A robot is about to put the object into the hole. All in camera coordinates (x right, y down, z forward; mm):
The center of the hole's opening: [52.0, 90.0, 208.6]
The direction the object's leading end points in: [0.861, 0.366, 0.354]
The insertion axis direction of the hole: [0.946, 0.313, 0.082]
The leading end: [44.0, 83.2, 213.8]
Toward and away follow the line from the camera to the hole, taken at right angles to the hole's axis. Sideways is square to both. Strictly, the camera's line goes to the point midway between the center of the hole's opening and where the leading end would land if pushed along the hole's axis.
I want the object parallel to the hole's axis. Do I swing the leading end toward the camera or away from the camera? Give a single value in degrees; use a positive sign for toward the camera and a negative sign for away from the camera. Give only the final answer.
17
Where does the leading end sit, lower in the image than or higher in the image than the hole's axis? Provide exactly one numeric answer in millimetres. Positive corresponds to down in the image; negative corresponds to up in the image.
-6
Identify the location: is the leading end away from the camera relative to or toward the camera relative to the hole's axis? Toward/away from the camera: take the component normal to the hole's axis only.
Away
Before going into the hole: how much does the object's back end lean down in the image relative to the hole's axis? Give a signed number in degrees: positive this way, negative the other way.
1
